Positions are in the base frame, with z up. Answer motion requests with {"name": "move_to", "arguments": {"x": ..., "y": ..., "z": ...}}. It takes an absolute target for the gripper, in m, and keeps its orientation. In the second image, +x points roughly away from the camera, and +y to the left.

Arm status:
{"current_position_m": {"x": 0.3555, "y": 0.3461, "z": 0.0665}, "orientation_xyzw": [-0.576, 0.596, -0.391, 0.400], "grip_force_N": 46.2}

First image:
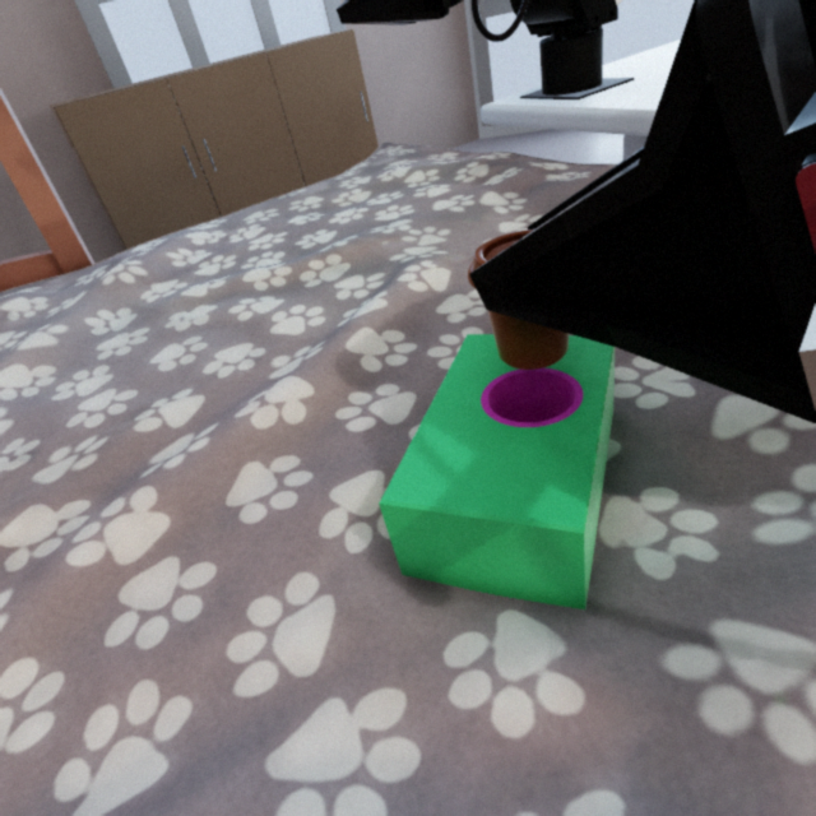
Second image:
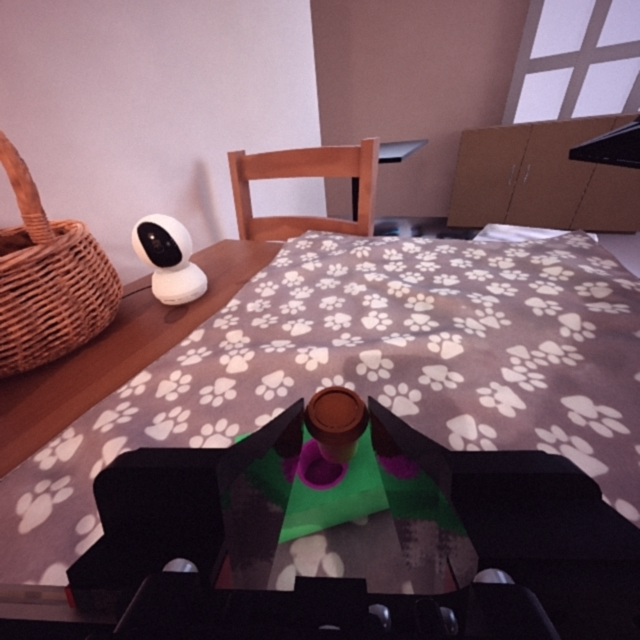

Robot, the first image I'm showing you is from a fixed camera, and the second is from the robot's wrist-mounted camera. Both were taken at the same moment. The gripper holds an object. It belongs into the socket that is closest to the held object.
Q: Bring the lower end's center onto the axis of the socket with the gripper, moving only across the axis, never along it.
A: {"name": "move_to", "arguments": {"x": 0.3523, "y": 0.3556, "z": 0.0665}}
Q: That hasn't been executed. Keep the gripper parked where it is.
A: {"name": "move_to", "arguments": {"x": 0.3555, "y": 0.3461, "z": 0.0665}}
